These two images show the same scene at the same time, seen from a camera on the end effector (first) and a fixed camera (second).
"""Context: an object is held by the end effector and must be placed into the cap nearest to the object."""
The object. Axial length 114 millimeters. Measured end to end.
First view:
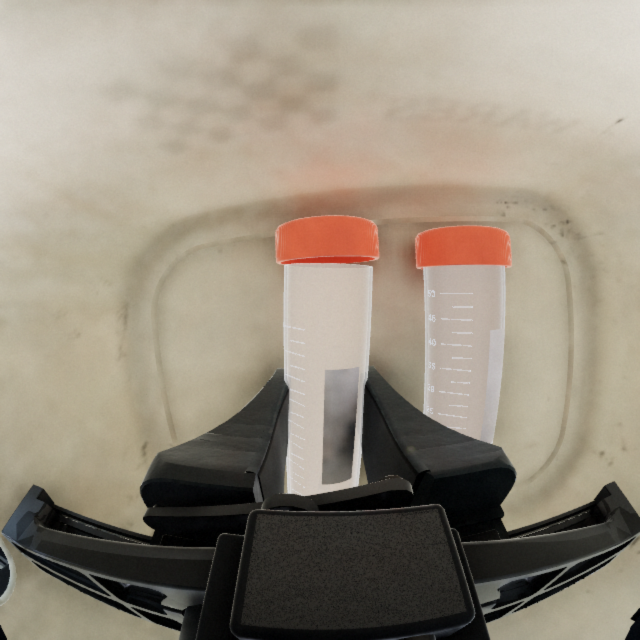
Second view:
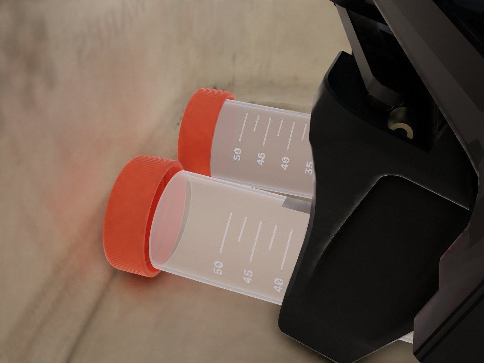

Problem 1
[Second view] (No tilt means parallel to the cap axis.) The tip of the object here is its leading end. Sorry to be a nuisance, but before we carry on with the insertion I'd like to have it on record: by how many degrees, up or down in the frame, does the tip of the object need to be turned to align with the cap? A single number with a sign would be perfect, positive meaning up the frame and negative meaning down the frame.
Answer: -3°
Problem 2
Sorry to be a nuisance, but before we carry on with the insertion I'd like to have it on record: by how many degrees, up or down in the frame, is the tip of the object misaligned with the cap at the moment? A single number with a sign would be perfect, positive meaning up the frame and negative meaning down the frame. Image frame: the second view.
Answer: +3°
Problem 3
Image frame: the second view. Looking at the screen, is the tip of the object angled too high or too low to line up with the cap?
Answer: Too high
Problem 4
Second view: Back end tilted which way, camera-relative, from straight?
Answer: Toward the camera.
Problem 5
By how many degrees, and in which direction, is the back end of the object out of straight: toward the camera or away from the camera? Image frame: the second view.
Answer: 3°, toward the camera
